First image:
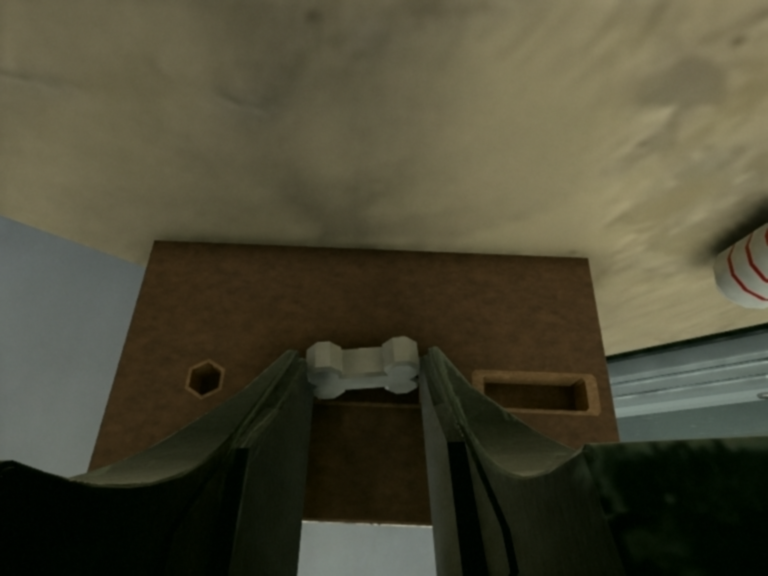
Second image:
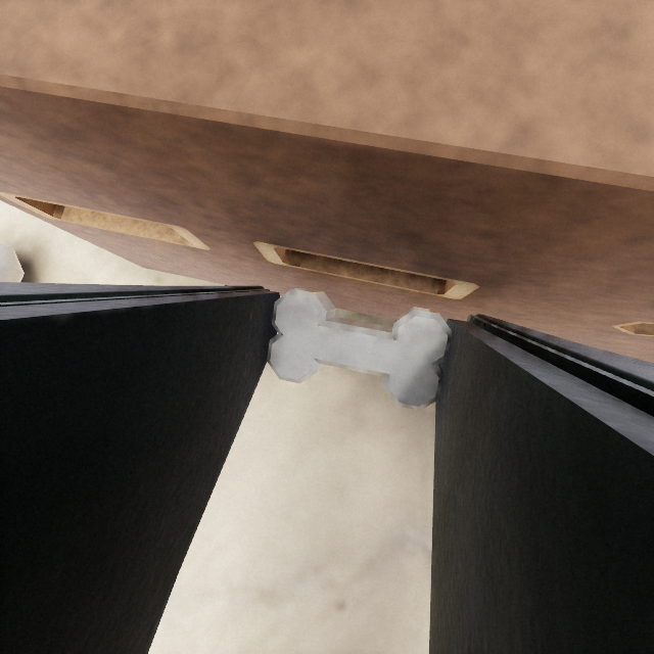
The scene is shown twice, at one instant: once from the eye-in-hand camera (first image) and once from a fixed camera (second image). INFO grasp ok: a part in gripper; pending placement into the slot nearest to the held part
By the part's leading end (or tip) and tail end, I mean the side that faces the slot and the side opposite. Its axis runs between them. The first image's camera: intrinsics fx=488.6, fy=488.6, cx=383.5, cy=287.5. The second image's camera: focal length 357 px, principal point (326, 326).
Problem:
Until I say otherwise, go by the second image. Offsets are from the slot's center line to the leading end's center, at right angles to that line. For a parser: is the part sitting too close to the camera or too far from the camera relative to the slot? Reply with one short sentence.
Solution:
It is too close to the camera.
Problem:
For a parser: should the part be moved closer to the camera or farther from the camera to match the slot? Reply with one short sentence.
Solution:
It should be moved farther from the camera.
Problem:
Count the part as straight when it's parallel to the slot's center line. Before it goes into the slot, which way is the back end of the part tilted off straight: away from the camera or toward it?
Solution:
The back end is tilted 14° away from the camera.
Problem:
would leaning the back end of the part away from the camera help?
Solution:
no
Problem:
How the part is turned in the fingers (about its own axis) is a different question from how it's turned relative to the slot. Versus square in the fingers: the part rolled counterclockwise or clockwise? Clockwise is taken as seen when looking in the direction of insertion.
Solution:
counterclockwise
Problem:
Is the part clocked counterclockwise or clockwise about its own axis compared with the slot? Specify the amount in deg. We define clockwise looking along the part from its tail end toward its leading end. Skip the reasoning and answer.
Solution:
6° counterclockwise
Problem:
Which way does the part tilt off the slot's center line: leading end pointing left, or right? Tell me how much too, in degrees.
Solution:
3° left
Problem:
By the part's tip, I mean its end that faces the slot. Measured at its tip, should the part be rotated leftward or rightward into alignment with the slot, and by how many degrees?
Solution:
Rightward, 3°
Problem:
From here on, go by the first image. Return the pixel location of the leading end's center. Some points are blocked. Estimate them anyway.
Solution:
(364, 382)
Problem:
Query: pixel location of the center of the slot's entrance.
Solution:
(370, 385)
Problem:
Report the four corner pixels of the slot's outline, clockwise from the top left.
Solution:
(320, 366), (421, 370), (421, 404), (317, 400)
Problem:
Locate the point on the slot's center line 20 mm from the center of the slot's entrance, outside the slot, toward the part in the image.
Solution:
(369, 366)
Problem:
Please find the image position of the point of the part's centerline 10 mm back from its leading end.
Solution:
(363, 365)
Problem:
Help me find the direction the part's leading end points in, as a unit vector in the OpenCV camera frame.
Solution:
[0.02, 0.66, 0.75]
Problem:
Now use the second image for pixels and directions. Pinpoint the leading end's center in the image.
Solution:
(365, 299)
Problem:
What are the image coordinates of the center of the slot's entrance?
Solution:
(362, 272)
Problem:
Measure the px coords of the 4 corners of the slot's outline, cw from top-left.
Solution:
(271, 246), (458, 282), (442, 295), (283, 263)
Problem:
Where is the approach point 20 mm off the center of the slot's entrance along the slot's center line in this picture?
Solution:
(339, 376)
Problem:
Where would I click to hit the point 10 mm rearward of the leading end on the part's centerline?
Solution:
(356, 352)
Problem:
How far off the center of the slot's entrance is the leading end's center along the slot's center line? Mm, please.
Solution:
5.2 mm
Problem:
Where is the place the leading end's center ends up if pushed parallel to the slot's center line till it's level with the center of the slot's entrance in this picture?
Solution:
(370, 272)
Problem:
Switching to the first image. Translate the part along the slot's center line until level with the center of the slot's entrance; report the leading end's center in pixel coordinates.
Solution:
(364, 387)
